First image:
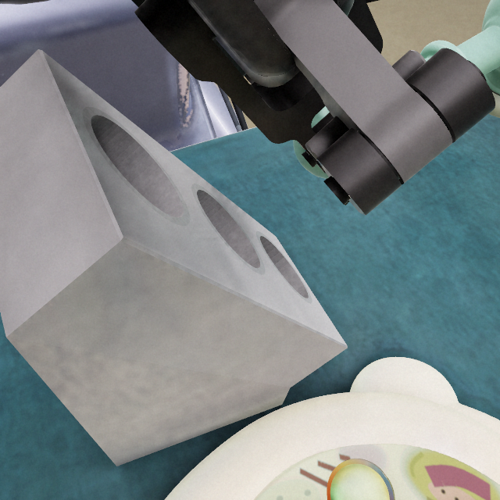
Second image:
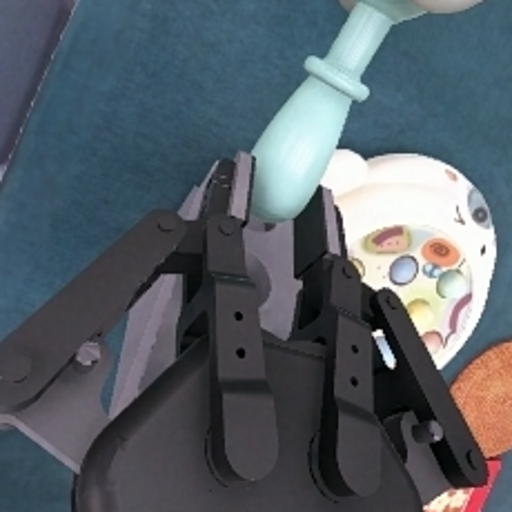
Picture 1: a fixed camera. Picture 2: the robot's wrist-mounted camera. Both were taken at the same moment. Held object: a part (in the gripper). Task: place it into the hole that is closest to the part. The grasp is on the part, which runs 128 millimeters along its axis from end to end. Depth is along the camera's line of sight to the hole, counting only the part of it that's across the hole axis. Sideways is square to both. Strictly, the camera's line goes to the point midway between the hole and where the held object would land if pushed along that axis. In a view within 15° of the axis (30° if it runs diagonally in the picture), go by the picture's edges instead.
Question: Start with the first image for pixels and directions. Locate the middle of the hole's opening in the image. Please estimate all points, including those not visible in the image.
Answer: (229, 228)

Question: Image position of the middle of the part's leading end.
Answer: (298, 158)

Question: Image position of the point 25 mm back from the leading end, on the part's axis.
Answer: (355, 126)

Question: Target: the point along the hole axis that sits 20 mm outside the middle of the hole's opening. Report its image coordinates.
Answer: (273, 193)

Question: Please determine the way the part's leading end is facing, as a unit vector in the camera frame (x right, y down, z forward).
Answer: [-0.86, 0.49, -0.11]

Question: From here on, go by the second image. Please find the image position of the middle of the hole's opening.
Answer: (240, 276)

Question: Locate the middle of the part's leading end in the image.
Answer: (257, 217)

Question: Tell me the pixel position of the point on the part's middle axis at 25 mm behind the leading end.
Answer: (284, 170)

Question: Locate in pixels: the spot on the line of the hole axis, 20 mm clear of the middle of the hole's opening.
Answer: (260, 256)

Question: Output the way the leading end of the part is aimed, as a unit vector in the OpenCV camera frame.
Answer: [-0.47, 0.81, 0.36]

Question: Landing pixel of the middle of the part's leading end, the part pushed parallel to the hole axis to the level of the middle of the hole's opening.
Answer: (224, 255)

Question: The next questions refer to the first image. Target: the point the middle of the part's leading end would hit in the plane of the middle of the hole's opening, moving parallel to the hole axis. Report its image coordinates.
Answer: (228, 215)

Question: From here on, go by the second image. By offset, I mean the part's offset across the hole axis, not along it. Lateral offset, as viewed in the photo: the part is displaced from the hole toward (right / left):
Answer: Left

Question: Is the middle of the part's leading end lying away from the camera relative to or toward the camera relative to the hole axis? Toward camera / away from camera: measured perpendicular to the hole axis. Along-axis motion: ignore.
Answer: Away

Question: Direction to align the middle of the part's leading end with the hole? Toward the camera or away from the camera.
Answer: Toward

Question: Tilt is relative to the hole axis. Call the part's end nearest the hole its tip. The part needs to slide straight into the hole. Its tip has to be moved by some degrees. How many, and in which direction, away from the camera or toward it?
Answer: 17.2 degrees, away from the camera.
